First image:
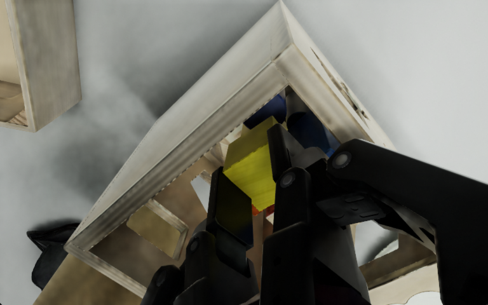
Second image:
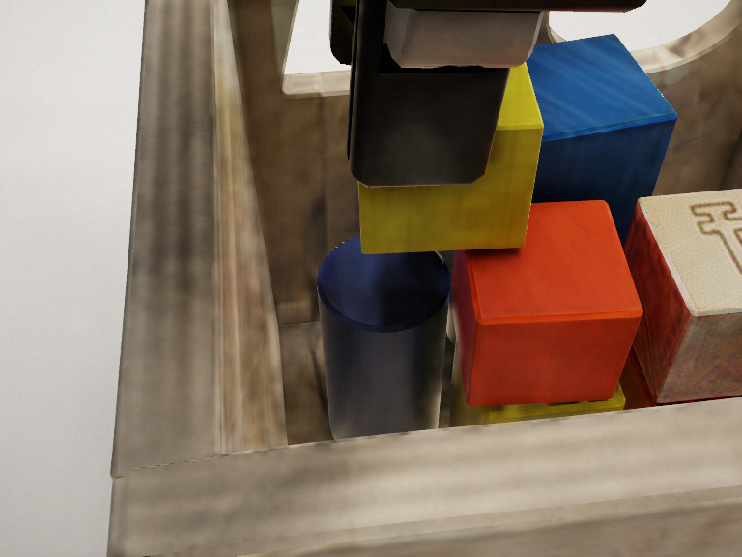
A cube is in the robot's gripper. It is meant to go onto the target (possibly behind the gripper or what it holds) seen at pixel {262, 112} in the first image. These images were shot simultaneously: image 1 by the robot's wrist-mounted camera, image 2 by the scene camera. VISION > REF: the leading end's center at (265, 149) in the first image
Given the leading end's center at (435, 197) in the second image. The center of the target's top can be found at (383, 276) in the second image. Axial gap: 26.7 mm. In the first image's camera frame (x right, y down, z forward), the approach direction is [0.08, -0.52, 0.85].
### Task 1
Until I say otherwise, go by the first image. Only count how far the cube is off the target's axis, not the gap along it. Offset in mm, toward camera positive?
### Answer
-10.1 mm
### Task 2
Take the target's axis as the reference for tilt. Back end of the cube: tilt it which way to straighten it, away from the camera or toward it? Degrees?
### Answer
Away from the camera, 2°
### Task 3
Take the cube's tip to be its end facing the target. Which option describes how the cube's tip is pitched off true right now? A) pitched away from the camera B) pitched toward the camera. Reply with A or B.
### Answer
A
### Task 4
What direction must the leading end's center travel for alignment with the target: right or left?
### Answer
left
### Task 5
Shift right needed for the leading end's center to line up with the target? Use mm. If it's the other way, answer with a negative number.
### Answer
-2.8
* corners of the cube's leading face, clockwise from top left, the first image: (228, 144), (272, 114), (303, 154), (260, 180)
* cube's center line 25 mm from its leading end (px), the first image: (265, 175)
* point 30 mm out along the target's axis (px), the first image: (261, 135)
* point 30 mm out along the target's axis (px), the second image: (383, 172)
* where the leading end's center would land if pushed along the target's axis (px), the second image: (430, 289)
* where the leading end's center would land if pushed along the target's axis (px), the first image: (266, 127)
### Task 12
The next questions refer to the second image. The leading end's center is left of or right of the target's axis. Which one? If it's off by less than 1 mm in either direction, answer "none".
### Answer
right
